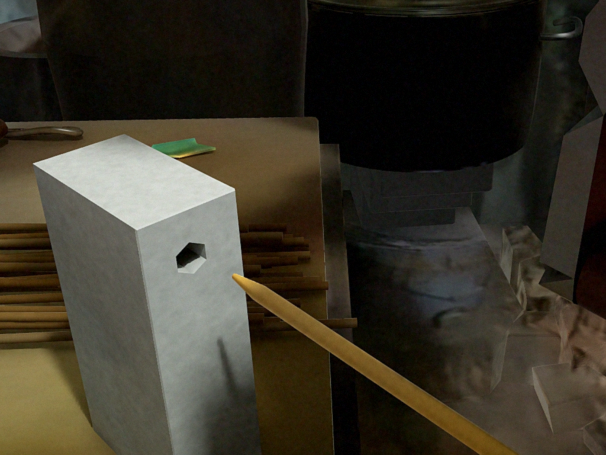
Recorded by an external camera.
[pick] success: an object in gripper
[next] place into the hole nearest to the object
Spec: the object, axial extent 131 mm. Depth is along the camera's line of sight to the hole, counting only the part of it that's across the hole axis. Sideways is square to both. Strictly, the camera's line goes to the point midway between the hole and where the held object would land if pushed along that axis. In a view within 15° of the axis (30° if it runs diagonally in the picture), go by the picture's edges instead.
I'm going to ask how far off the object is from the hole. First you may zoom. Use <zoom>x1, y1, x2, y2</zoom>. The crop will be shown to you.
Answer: <zoom>110, 190, 320, 400</zoom>
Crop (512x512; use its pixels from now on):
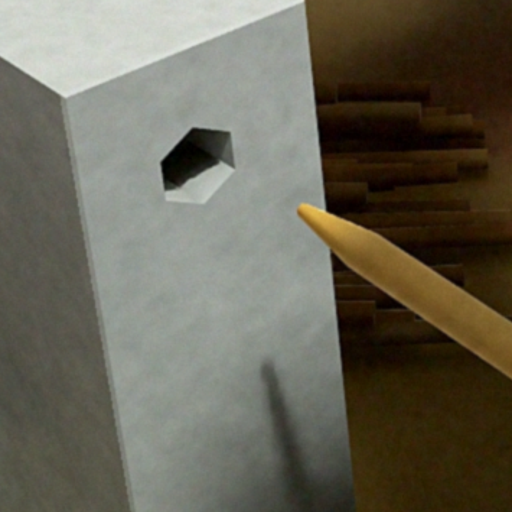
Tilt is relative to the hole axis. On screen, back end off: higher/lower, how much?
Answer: Lower, 2°
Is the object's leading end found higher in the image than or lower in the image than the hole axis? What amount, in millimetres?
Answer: higher, 1.8 mm
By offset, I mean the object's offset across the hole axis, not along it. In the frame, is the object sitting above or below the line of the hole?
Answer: Above
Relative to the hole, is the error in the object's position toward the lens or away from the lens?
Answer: Away from the lens
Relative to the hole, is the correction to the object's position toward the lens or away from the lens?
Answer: Toward the lens
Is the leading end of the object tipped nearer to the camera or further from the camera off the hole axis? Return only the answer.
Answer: nearer
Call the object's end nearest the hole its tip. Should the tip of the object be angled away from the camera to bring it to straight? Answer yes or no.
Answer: yes
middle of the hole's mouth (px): [198, 165]
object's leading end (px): [302, 209]
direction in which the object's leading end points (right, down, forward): [-0.67, -0.38, 0.63]
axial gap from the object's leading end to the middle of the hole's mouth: 14.8 mm
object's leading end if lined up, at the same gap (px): [284, 220]
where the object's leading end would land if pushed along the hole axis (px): [216, 156]
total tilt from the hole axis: 4 degrees
